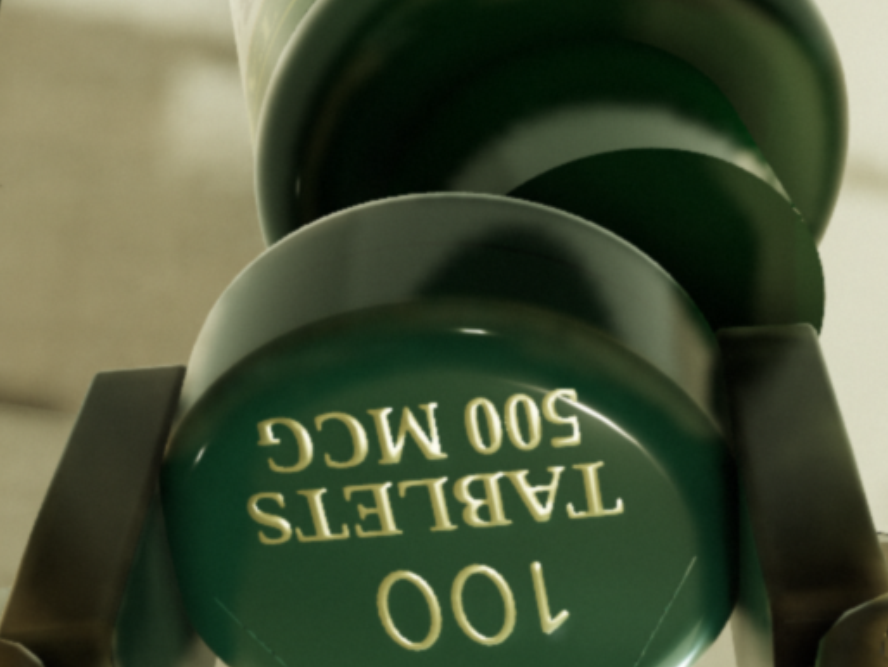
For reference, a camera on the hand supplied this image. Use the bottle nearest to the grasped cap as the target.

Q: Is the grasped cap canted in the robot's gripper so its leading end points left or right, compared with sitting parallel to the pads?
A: right
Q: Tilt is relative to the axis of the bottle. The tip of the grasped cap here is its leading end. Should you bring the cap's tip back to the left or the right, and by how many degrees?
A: The left, 12°
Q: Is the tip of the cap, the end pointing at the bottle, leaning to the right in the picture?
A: Yes
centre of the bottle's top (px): [620, 332]
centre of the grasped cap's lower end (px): [455, 417]
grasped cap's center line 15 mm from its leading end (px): [446, 559]
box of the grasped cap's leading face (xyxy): [186, 186, 731, 613]
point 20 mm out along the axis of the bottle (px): [689, 497]
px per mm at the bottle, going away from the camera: 10.9
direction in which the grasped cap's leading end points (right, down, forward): [0.10, -0.60, 0.79]
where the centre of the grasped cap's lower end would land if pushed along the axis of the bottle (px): [444, 375]
